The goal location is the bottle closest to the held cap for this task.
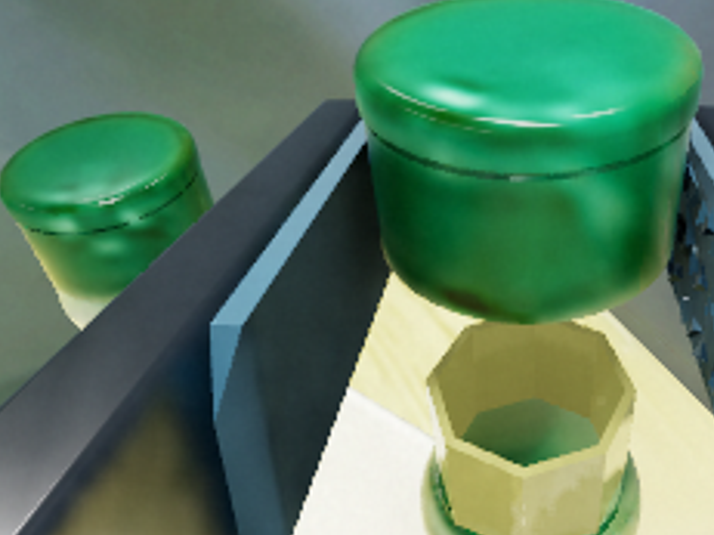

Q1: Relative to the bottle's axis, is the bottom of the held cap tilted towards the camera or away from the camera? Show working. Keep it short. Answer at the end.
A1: If it were straight, the held cap would be seen about 51° from end-on
It's seen about 54° from end-on
Its upper end leans 54 - 51 = 3° away from the camera, so its bottom points towards the camera
=> towards
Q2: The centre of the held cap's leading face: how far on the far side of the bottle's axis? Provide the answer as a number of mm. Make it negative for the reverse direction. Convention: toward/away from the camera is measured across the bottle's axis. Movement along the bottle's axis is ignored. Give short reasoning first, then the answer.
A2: Bottom at (527, 228), bottle at (529, 384)
Gap along the axis ≈ 24.4 mm
Pushed straight on, it lands at (528, 363)
Its miss has a component of 21.3 px away from the camera
Scale that way ≈ 5.61 px/mm
Offset = 21.3 / 5.61 = 3.8 mm
=> +3.8
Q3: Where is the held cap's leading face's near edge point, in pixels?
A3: (527, 328)
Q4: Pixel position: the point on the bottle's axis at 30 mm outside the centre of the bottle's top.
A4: (528, 211)
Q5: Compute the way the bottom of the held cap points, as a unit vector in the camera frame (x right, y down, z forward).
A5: [0.01, 0.79, 0.61]
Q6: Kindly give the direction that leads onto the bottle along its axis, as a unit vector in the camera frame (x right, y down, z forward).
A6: [0.02, 0.75, 0.66]
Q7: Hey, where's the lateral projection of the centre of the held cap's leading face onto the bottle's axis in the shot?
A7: (528, 249)
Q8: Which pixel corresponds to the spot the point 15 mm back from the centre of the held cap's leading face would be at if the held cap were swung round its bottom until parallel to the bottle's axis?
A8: (526, 119)
